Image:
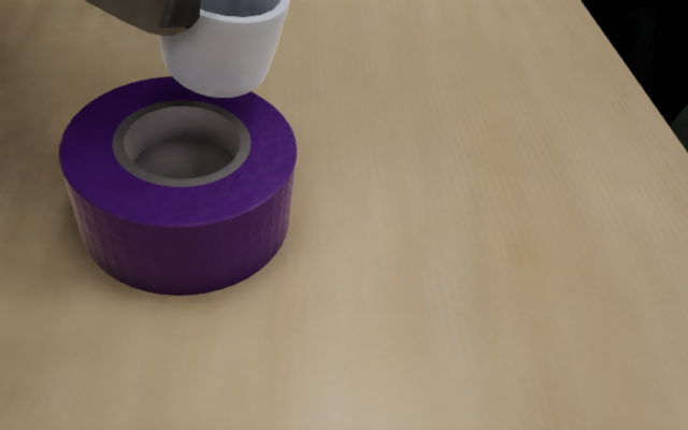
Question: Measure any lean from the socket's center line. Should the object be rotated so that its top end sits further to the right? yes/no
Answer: no
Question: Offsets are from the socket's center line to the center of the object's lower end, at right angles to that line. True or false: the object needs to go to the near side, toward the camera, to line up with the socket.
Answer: True
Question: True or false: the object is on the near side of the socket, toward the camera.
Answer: False
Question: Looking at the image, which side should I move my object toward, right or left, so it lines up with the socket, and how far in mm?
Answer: Left, 8.7 mm
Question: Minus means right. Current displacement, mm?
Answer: -8.7 mm
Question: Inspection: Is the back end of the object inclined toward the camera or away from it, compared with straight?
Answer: The back end is inclined 5° toward the camera.
